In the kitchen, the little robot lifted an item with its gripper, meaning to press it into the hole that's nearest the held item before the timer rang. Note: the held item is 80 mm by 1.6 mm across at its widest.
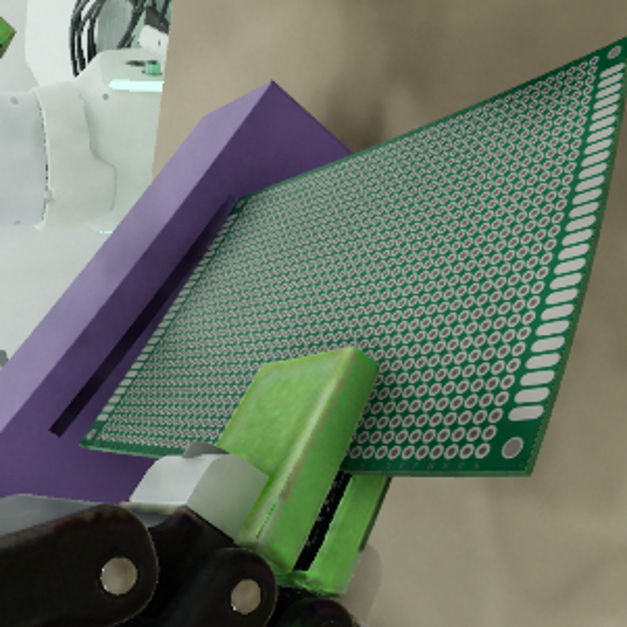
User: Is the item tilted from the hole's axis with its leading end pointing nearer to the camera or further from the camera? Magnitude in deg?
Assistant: 11° nearer
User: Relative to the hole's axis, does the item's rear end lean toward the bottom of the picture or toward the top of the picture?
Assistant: up
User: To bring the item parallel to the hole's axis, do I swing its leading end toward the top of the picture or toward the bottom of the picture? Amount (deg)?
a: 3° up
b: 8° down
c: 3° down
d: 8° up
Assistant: d
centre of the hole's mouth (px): (148,313)
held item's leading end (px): (168,315)
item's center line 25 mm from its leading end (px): (225,305)
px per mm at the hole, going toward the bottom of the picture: 3.7
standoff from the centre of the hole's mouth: 16 mm
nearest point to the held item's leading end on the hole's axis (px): (168,315)
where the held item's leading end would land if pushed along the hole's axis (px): (148,313)
